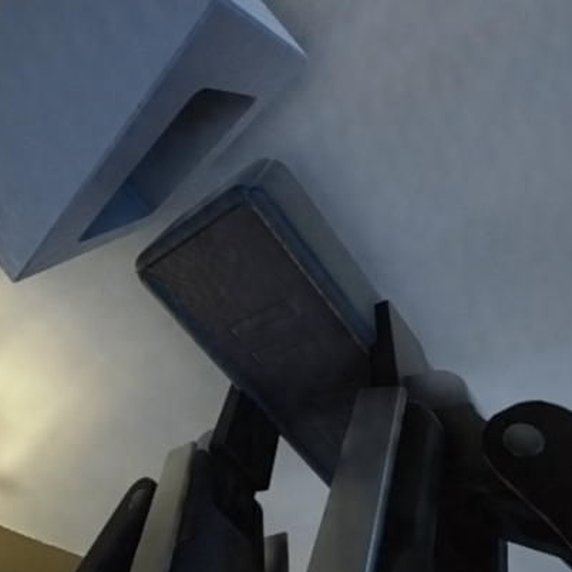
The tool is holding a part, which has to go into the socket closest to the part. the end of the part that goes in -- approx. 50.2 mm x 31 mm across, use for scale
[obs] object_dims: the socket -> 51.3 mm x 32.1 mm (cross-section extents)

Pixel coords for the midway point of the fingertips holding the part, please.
(323, 345)
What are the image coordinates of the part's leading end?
(198, 205)
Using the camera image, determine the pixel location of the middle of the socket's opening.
(168, 170)
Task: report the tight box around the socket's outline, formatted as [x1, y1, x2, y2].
[73, 86, 259, 245]
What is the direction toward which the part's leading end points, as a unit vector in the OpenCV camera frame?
[-0.61, -0.76, -0.21]
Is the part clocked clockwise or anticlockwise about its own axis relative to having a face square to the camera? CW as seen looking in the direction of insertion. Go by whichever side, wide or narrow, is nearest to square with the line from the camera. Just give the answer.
Anticlockwise
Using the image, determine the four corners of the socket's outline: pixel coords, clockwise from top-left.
(199, 86), (259, 97), (151, 215), (73, 245)
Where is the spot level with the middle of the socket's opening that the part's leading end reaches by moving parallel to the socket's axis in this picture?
(178, 181)
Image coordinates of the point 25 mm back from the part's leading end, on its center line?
(249, 268)
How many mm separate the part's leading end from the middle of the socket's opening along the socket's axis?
9.3 mm
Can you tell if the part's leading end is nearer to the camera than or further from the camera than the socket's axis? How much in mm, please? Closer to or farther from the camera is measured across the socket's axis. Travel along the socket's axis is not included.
15.8 mm further
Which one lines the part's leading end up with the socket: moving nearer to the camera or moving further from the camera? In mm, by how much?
15.8 mm nearer
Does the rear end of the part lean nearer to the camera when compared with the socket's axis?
No
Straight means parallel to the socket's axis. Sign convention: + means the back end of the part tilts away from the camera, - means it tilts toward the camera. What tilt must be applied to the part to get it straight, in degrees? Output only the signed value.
-13
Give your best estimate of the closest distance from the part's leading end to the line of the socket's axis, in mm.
15.8
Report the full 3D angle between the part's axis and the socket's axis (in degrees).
13
